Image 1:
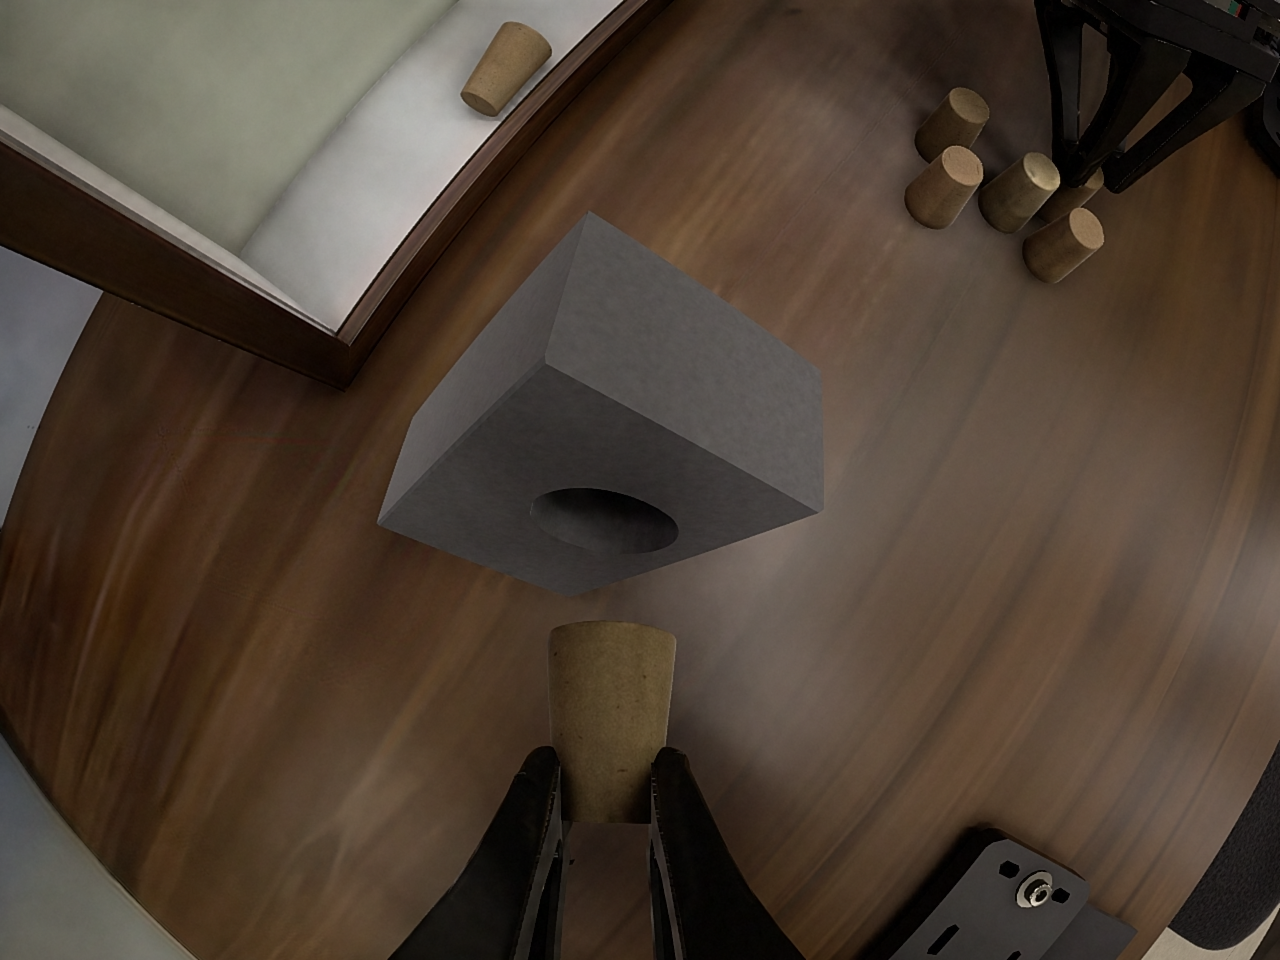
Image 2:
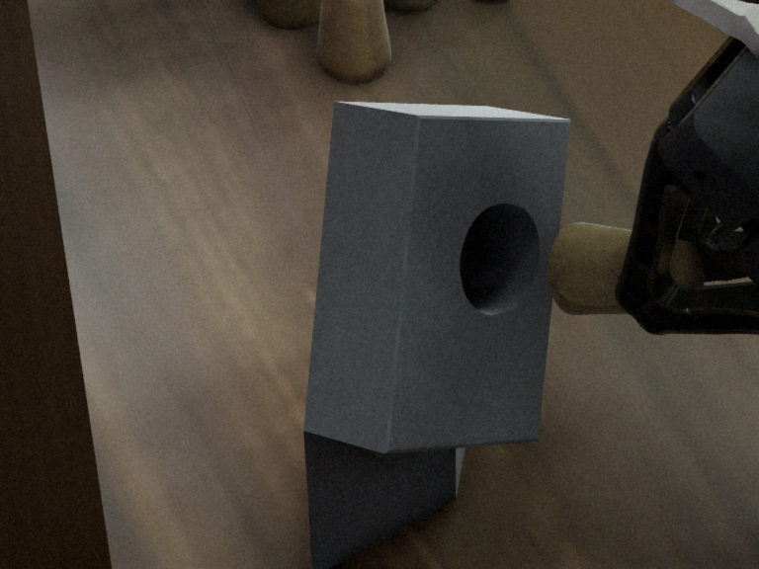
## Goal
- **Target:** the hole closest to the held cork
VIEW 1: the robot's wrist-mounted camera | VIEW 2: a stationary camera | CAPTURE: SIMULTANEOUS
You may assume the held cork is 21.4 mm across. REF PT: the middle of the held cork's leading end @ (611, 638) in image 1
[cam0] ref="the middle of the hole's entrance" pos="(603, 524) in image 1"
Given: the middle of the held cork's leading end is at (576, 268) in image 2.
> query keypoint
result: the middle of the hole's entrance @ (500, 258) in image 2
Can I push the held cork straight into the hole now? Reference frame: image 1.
No. Swing the held cork's back end 6 deg to the left and 2 deg further from the camera, pivoting on its leading end. Move the held cork 4.5 mm to the left and 1.9 mm nearer to the camera. Then push it straight in.
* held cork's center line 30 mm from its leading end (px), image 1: (605, 819)
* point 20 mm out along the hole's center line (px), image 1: (584, 634)
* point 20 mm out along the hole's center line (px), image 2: (563, 271)
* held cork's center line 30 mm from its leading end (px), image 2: (683, 276)
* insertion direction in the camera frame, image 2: [-0.68, -0.16, 0.71]
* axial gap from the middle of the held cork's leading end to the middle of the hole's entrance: 19.5 mm
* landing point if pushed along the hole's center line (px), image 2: (515, 255)
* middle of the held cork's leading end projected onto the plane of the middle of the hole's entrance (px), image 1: (627, 532)
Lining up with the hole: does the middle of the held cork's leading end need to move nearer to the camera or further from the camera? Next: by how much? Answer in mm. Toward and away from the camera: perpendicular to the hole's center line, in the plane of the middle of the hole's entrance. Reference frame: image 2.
nearer, 4.7 mm
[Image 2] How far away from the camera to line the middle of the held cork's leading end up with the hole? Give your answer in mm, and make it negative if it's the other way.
-4.7
